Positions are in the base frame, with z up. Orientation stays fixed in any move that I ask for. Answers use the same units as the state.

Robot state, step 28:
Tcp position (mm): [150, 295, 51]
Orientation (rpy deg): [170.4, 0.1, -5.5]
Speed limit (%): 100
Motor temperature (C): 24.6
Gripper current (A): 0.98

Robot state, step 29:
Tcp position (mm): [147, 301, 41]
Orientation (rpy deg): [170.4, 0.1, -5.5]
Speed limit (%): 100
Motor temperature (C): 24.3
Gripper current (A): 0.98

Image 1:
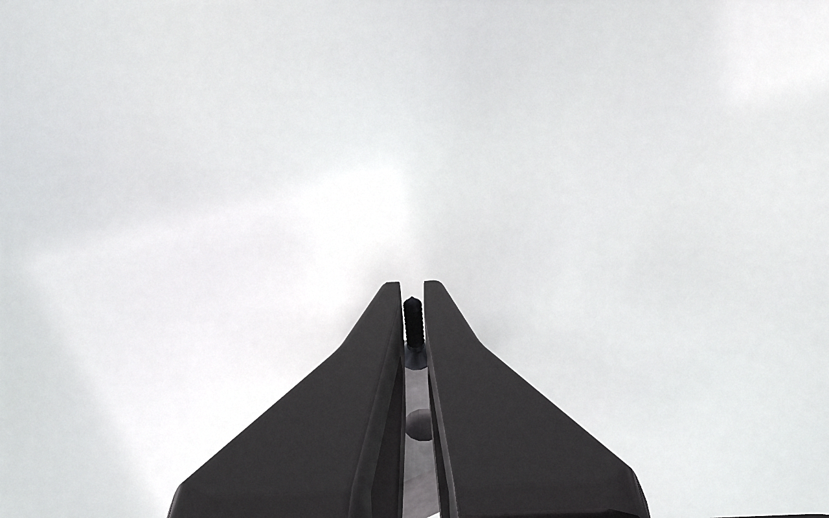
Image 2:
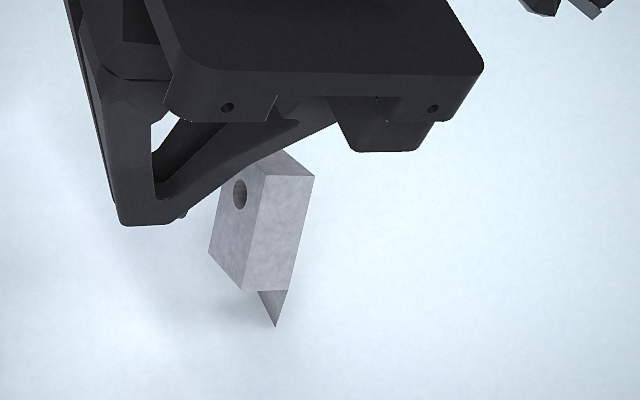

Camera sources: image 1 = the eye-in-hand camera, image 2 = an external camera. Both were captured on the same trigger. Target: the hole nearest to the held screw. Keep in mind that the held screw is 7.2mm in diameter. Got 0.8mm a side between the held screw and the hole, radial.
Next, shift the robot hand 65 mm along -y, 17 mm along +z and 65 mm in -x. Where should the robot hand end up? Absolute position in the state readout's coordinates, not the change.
[82, 236, 58]
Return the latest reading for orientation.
[170.4, 0.1, -5.5]
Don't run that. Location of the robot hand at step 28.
[150, 295, 51]
